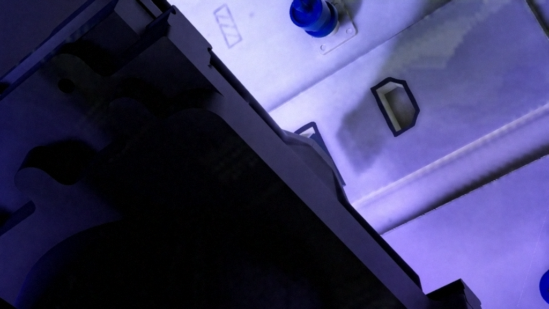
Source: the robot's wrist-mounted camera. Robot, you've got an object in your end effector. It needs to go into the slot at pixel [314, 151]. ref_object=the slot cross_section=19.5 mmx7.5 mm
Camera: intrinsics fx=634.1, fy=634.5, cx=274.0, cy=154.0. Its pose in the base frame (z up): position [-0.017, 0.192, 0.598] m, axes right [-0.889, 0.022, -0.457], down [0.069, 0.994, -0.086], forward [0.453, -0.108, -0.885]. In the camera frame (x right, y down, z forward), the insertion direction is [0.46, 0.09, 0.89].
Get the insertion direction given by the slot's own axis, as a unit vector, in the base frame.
[0.00, 0.00, -1.00]
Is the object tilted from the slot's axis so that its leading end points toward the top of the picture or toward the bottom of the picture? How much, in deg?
0 deg
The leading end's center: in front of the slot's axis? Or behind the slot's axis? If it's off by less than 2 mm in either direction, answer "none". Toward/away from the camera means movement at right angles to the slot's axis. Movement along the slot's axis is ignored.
in front
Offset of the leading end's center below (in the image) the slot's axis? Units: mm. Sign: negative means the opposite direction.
+5.0
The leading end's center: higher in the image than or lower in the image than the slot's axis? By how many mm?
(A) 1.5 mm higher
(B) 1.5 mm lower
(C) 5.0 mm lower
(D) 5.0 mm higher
C
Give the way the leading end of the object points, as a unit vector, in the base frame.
[0.01, 0.00, -1.00]
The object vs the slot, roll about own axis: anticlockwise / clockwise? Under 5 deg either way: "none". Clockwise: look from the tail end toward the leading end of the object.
none
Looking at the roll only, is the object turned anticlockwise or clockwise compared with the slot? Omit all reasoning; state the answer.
anticlockwise
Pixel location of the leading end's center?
[327, 167]
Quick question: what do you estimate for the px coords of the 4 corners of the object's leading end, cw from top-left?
[309, 150], [323, 141], [346, 185], [331, 194]
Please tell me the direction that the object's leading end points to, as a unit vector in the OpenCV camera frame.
[0.45, 0.08, 0.89]
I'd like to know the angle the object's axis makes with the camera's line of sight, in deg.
22 deg
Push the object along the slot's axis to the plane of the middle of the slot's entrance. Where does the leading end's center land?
[340, 170]
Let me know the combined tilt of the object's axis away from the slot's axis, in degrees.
1 deg
